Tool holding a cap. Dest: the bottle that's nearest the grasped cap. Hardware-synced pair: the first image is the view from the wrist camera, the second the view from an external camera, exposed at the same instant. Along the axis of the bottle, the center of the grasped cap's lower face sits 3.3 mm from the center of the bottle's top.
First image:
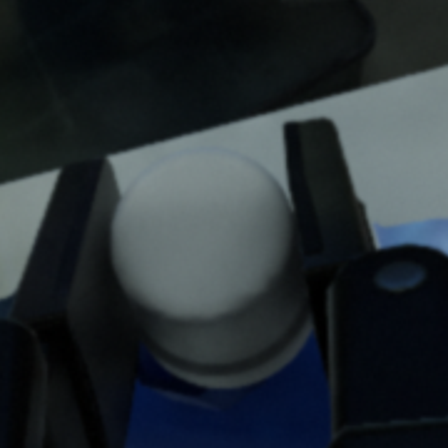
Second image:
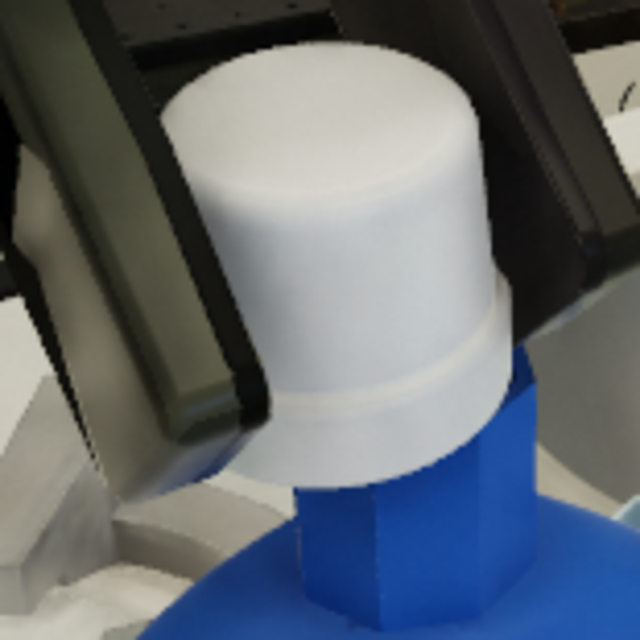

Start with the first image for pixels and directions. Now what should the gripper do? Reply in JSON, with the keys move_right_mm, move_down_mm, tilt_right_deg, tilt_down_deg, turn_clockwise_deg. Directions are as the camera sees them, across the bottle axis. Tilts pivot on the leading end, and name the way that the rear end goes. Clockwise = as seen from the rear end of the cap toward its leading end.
{"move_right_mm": -6.3, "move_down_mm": 3.1, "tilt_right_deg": -3, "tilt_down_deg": 6, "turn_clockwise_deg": 0}
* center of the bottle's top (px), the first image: [185, 320]
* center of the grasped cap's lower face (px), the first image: [225, 291]
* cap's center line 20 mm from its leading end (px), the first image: [203, 237]
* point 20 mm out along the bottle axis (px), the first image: [147, 289]
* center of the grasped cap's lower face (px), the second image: [342, 371]
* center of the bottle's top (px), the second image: [408, 367]
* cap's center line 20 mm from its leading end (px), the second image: [320, 152]
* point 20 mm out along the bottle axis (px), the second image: [399, 143]
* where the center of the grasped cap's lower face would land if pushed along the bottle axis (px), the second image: [344, 407]
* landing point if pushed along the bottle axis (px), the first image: [230, 296]
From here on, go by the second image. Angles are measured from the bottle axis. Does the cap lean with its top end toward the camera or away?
toward
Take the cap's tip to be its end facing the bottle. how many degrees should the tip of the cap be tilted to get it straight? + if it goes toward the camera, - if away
+6°
